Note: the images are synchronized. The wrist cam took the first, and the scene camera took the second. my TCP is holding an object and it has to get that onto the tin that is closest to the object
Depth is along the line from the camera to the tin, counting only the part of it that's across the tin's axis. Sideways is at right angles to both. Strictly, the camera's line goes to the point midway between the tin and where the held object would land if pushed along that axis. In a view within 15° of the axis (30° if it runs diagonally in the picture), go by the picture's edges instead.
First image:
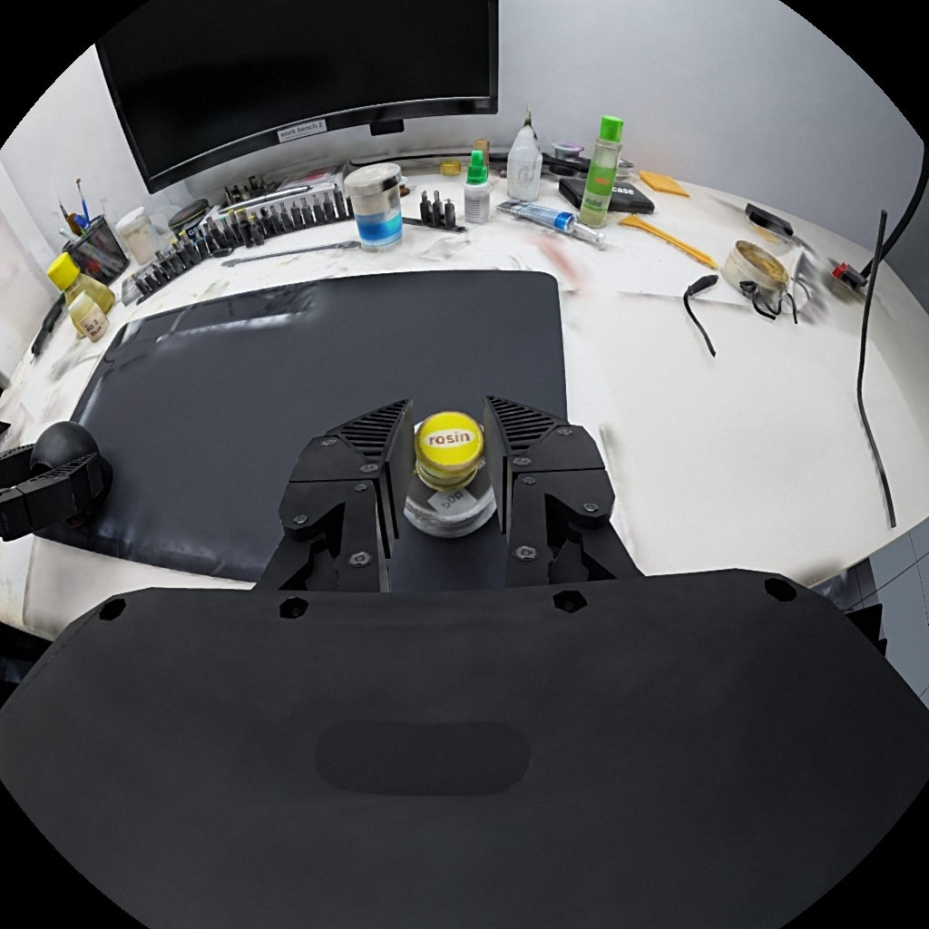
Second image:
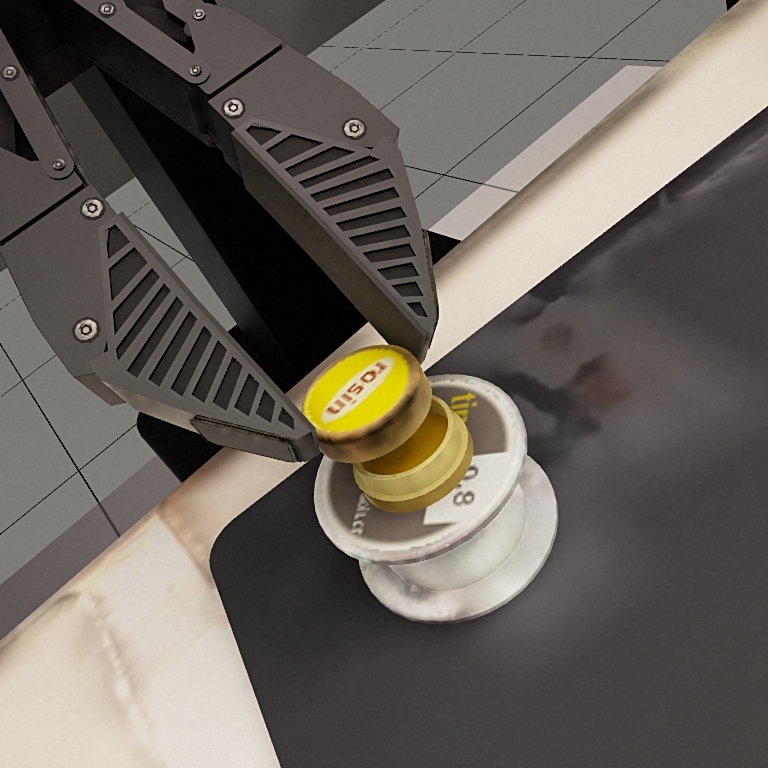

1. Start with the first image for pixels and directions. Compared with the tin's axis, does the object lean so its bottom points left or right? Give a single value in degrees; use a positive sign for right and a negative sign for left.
-1
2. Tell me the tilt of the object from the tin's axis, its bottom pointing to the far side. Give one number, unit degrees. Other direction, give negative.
1
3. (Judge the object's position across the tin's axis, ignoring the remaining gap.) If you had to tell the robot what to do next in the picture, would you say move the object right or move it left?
I'd say move it left.
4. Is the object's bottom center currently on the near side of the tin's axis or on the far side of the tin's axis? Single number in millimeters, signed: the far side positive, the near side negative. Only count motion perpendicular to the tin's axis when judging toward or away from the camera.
-2.8
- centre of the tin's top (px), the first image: (445, 452)
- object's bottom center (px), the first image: (449, 447)
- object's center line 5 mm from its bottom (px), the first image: (449, 442)
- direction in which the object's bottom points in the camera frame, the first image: [0.00, 0.44, 0.90]
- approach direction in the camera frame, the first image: [0.02, 0.45, 0.89]
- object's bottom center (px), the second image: (372, 411)
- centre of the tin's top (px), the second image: (399, 433)
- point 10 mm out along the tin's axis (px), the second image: (383, 405)
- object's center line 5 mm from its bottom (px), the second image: (362, 397)
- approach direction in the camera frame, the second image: [0.39, 0.68, 0.62]
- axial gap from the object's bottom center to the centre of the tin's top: 8.7 mm
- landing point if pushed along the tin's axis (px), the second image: (386, 435)
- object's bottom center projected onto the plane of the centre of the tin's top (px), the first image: (451, 457)
